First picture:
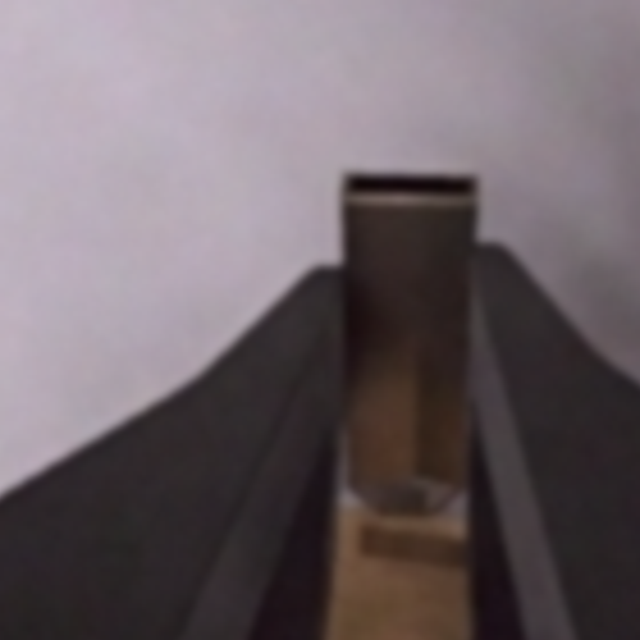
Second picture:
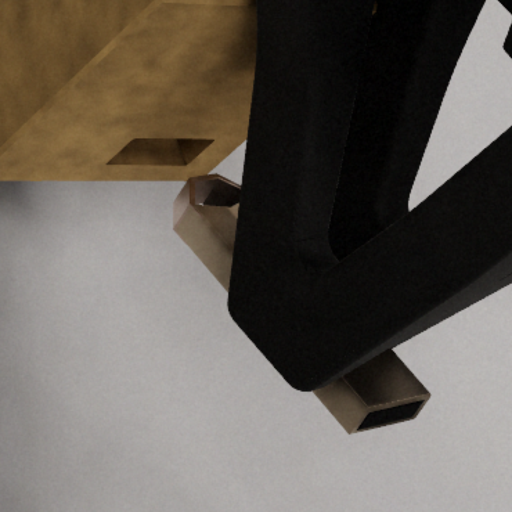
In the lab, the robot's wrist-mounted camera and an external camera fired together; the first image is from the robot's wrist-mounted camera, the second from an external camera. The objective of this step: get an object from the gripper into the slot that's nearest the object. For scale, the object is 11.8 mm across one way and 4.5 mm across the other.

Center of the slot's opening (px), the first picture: (423, 548)
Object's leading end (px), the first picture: (405, 502)
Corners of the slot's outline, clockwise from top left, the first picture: (360, 524), (486, 541), (489, 572), (358, 555)
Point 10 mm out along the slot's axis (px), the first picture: (439, 462)
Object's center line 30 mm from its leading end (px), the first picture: (409, 257)
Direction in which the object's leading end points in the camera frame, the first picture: [-0.04, 0.81, 0.59]
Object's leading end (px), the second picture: (194, 188)
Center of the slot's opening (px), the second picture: (160, 152)
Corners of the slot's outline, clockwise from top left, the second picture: (104, 165), (133, 138), (216, 139), (186, 165)
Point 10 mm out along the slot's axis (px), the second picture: (191, 224)
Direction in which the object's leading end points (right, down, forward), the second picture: [-0.56, -0.67, 0.48]
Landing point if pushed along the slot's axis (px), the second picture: (178, 150)
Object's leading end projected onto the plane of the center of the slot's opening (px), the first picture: (398, 546)
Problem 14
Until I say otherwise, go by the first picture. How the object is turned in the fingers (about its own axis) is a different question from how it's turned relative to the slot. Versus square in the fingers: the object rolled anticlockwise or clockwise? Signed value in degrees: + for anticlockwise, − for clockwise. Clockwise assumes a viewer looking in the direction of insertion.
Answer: 0
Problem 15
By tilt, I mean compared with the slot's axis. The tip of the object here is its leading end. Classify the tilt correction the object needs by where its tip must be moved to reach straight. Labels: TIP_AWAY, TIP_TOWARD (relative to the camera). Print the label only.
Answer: TIP_TOWARD
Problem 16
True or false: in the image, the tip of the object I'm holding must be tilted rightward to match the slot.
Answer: False
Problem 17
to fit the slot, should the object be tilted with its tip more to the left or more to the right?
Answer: left
